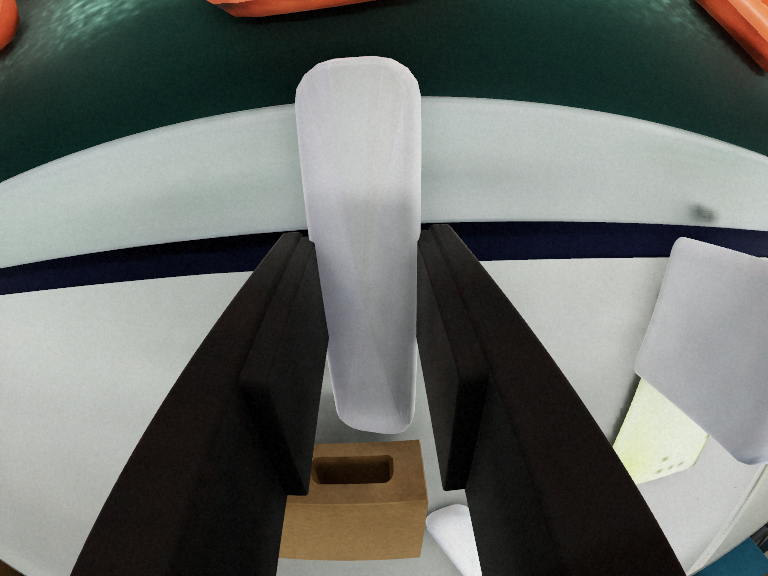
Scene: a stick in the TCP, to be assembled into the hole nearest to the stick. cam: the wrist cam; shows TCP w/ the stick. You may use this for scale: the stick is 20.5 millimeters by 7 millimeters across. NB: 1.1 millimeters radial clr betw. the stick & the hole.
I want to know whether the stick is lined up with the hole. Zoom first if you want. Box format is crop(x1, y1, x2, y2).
crop(150, 156, 570, 576)
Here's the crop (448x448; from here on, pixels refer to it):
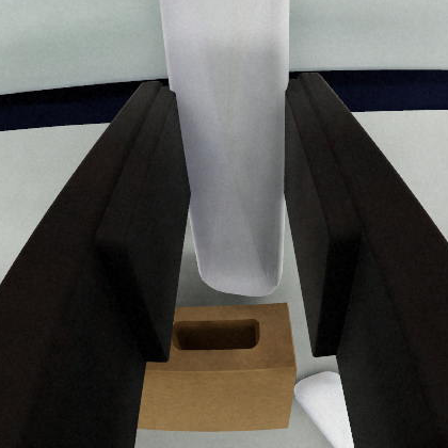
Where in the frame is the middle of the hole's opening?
(215, 334)
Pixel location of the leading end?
(241, 287)
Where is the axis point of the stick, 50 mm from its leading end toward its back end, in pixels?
(229, 115)
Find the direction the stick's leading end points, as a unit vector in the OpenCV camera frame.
[0.03, 0.85, 0.53]
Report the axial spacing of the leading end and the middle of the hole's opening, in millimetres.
7 mm
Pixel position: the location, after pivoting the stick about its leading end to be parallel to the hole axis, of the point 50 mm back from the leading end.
(227, 112)
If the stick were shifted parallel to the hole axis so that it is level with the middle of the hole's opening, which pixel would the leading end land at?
(242, 302)
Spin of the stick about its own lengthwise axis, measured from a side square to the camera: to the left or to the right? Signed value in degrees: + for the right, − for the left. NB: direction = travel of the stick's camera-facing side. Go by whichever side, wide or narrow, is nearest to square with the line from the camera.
-15.1
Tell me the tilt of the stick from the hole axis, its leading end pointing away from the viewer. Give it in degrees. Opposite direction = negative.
1.2
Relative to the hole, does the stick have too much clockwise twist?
Yes.
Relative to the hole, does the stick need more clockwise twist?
No.
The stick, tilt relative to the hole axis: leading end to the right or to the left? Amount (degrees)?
left, 0.2°
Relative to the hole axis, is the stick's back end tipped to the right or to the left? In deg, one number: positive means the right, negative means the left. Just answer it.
0.2
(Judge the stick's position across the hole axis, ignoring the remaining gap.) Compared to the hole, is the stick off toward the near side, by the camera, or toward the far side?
Toward the far side, 9 mm.
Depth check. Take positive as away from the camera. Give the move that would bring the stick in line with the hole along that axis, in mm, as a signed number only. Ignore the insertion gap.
-9
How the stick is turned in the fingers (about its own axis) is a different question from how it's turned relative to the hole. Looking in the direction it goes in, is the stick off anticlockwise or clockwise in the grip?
clockwise
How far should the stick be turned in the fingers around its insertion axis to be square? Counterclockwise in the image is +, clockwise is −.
13.0°
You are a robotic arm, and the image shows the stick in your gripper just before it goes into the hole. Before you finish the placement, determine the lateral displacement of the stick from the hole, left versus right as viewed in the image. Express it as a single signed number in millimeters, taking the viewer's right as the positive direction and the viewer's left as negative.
+8 mm
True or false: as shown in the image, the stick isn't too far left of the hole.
True
